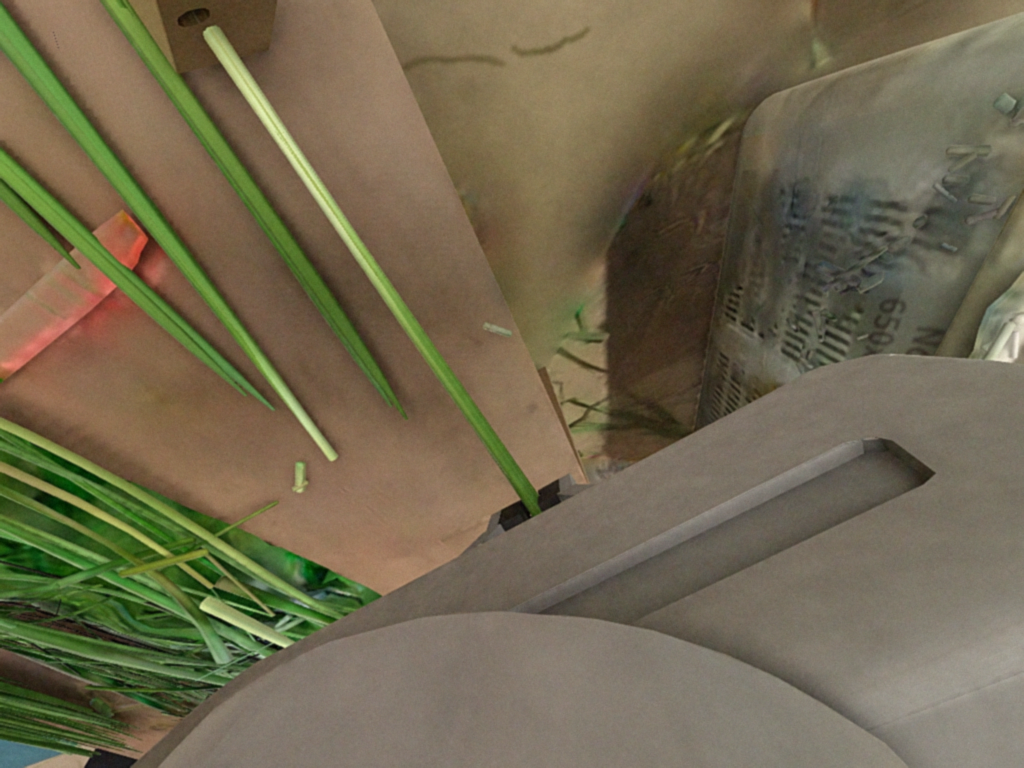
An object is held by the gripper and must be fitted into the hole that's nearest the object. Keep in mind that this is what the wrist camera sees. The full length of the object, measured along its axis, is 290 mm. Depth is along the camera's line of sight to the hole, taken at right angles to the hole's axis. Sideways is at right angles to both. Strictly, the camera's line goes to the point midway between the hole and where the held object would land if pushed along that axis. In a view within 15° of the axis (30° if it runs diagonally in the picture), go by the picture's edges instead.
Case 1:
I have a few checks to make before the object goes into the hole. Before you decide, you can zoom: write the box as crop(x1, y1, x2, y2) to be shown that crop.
crop(120, 0, 310, 190)
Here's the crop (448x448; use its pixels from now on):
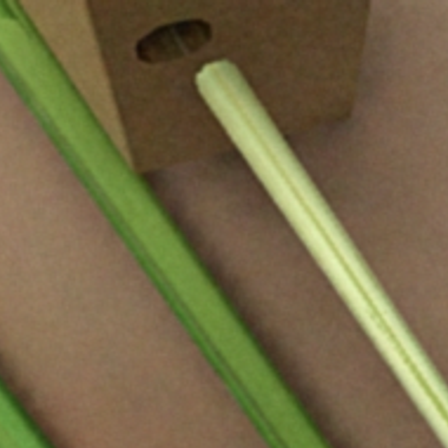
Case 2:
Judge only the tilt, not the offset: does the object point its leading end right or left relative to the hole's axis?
left
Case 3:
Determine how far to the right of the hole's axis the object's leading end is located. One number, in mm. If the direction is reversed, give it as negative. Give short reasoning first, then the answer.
Leading end at (209, 67), hole at (174, 41)
Gap along the axis ≈ 2.8 mm
Pushed straight in, it lands at (189, 34)
Its miss has a component of 17.5 px right
Scale that way ≈ 9.89 px/mm
Offset = 17.5 / 9.89 = 1.8 mm
So: +1.8
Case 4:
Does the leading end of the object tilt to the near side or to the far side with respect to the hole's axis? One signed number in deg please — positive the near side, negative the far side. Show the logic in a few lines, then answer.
If it were straight, the object would be seen about 72° from end-on
It's seen about 58° from end-on
Its back end leans 72 - 58 = 14° to the near side, so its leading end points to the far side
So: -14
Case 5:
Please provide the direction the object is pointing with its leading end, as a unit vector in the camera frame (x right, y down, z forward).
[-0.50, -0.81, -0.31]
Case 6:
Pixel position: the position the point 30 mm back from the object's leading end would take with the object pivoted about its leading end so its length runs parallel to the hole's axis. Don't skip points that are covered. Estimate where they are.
(392, 370)
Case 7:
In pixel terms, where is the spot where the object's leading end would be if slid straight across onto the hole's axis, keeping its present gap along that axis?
(194, 74)
